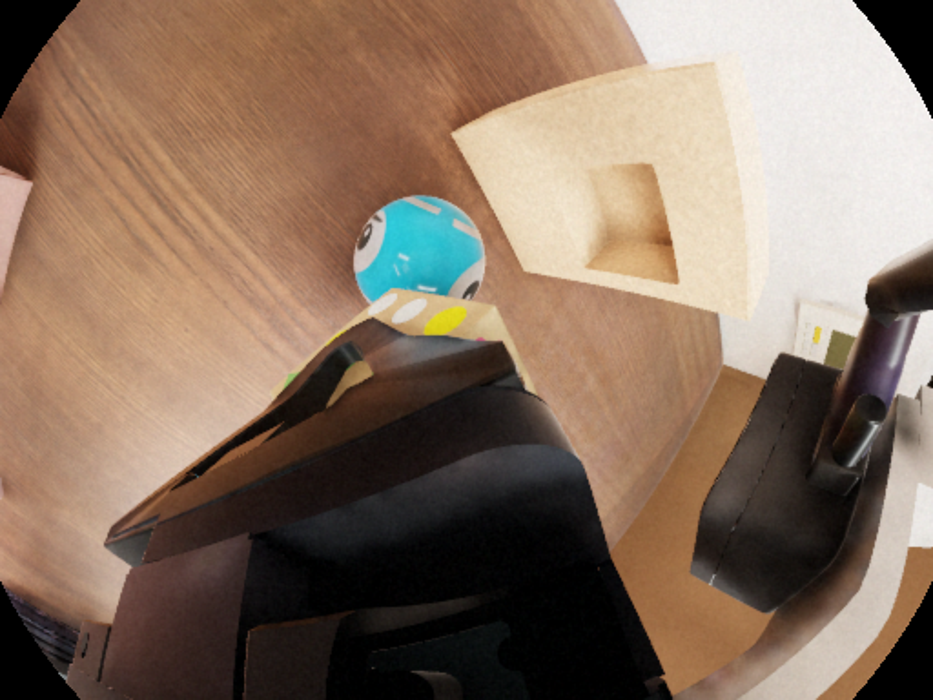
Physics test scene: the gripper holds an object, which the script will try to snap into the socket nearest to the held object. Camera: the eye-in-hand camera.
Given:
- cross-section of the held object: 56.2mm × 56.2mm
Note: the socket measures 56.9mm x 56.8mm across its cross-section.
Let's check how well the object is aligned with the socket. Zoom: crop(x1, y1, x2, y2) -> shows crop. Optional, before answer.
crop(350, 120, 820, 590)
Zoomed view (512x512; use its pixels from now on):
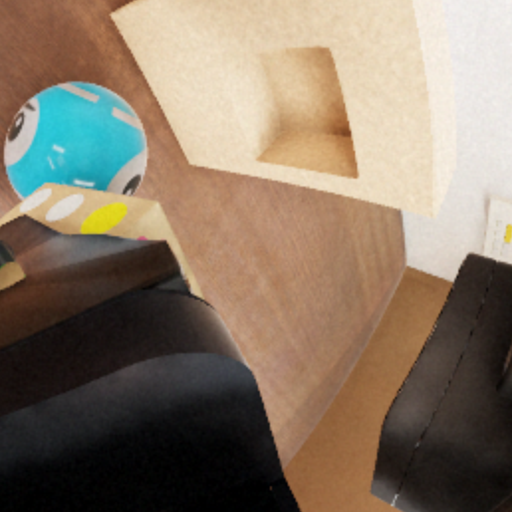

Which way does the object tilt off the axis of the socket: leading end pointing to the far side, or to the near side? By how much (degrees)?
far side, 6 degrees

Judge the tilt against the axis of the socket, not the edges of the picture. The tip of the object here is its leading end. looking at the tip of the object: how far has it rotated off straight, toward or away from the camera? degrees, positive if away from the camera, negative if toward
+6°

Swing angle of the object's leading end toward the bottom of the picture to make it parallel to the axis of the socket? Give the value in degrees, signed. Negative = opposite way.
0

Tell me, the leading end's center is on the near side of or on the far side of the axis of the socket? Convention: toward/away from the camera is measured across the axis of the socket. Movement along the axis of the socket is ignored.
near side

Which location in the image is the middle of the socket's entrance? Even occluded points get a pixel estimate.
(286, 113)

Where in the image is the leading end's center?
(135, 263)

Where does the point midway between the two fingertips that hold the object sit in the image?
(65, 305)

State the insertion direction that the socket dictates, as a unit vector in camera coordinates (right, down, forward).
[0.70, -0.67, 0.24]

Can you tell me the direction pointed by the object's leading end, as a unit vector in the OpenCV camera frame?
[0.68, -0.64, 0.35]

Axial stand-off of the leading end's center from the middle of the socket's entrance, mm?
89 mm

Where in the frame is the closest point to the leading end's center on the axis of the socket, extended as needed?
(133, 266)

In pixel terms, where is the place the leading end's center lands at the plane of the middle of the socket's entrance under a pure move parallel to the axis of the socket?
(292, 106)
